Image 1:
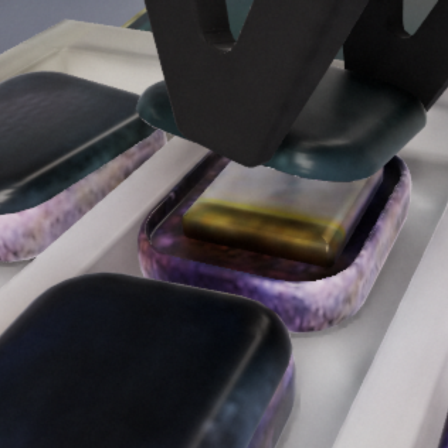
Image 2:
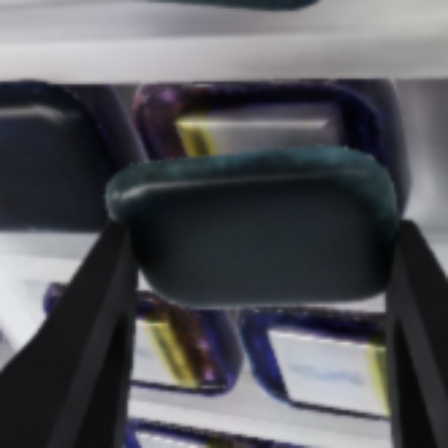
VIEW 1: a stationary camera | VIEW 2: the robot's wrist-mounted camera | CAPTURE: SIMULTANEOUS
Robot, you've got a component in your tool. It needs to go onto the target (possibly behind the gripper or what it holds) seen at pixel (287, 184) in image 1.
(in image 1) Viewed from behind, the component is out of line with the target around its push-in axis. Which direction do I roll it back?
Counterclockwise

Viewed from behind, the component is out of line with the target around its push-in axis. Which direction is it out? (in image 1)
Clockwise

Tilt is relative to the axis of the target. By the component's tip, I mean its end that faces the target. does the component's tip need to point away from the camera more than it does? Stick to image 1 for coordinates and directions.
yes

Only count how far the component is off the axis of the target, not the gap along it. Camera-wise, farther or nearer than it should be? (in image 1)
Farther

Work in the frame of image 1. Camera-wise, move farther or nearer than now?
Nearer

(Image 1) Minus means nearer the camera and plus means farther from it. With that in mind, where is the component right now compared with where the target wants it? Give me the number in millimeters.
+1.5 mm

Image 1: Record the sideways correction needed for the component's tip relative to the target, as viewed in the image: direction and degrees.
Right, 11°

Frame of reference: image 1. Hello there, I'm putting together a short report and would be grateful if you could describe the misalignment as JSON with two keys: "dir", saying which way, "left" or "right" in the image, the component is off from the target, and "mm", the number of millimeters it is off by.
{"dir": "right", "mm": 1.4}
